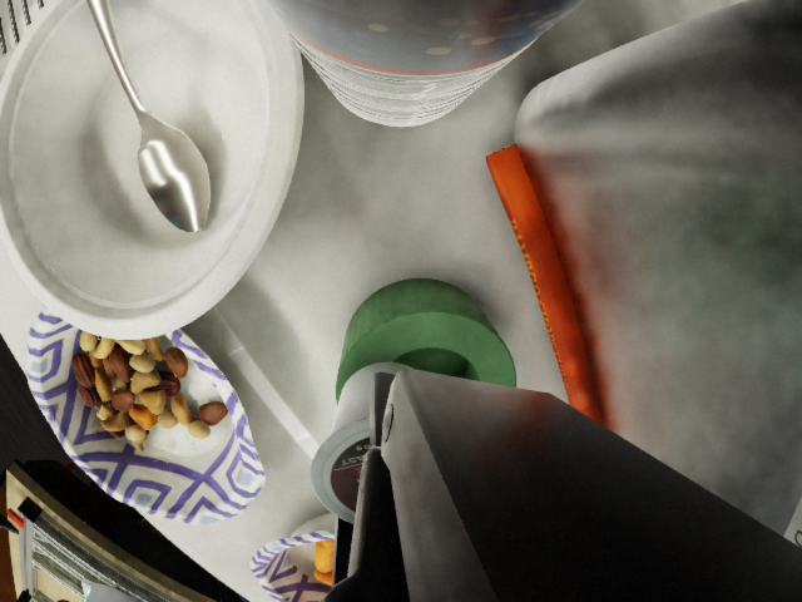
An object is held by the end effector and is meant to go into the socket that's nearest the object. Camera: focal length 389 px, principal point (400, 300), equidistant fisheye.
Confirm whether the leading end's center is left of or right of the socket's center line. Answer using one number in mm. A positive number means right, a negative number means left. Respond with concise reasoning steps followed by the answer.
Leading end at (386, 400), socket at (428, 396)
Gap along the axis ≈ 0.8 mm
Pushed straight in, it lands at (386, 399)
Its miss has a component of 42.2 px left
Scale that way ≈ 2.53 px/mm
Offset = 42.2 / 2.53 = 16.7 mm
=> -16.7

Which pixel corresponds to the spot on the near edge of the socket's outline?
(423, 347)

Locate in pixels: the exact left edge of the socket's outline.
(373, 402)

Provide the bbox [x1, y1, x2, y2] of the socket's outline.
[373, 347, 481, 438]

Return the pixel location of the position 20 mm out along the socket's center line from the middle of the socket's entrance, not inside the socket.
(434, 427)

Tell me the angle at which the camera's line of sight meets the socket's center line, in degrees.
34 degrees

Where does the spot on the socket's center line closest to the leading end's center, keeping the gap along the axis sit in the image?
(428, 397)

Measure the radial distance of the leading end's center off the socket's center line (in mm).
16.7 mm
